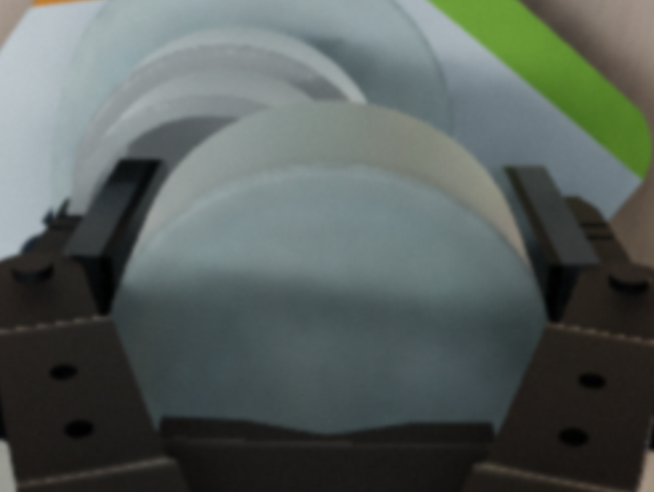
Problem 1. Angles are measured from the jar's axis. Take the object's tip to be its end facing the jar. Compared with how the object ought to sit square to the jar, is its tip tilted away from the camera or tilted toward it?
Toward it
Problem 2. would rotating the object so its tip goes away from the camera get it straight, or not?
yes
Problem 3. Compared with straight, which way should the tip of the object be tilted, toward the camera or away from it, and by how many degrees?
Away from the camera, 5.2°
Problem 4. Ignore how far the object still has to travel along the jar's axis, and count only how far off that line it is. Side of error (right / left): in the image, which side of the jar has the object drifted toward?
Right
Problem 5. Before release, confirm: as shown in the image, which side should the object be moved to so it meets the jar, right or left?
Left
